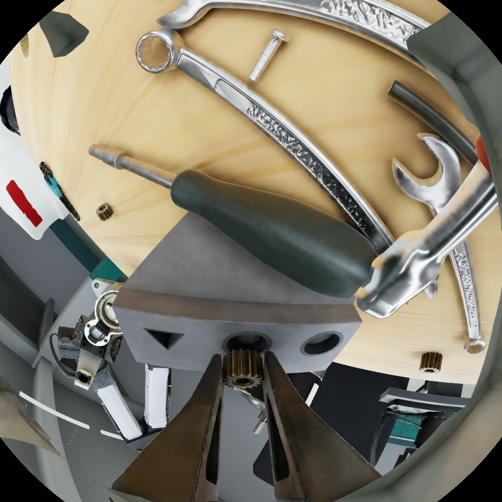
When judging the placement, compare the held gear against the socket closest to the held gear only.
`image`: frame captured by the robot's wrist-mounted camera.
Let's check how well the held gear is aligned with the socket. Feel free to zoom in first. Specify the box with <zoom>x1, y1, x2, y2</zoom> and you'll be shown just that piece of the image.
<zoom>190, 310, 290, 410</zoom>
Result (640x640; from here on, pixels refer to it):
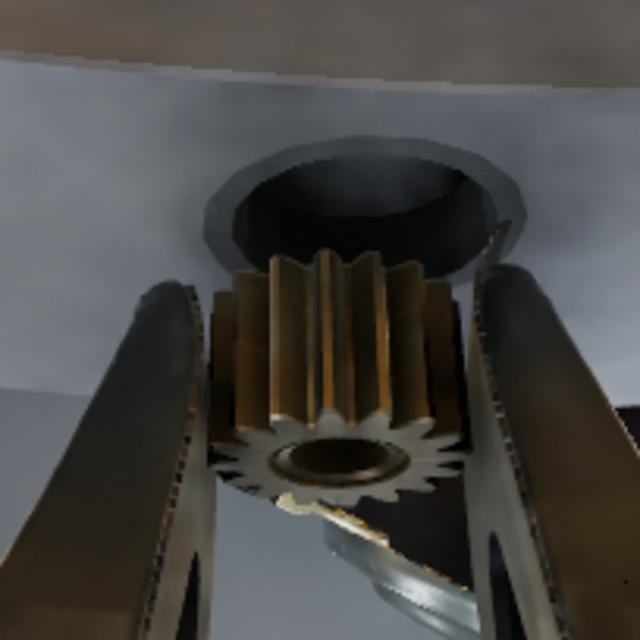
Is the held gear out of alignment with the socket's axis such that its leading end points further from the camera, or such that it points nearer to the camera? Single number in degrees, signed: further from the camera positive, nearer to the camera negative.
-1
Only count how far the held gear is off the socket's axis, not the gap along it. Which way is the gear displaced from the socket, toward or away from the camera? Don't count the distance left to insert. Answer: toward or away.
away
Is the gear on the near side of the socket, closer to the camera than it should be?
No
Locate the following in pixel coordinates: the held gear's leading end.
(334,308)
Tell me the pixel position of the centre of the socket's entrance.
(365,229)
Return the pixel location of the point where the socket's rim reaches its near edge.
(362,153)
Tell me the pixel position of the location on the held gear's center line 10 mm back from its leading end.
(338,426)
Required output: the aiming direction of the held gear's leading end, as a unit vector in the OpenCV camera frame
[-0.05, -0.54, 0.84]
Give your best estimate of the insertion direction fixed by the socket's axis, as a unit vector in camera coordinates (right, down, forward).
[-0.06, -0.53, 0.85]
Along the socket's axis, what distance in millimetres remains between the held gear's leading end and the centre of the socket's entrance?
5.9 mm
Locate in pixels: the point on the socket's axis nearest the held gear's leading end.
(369,295)
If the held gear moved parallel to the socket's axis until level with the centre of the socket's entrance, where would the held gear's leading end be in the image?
(331,244)
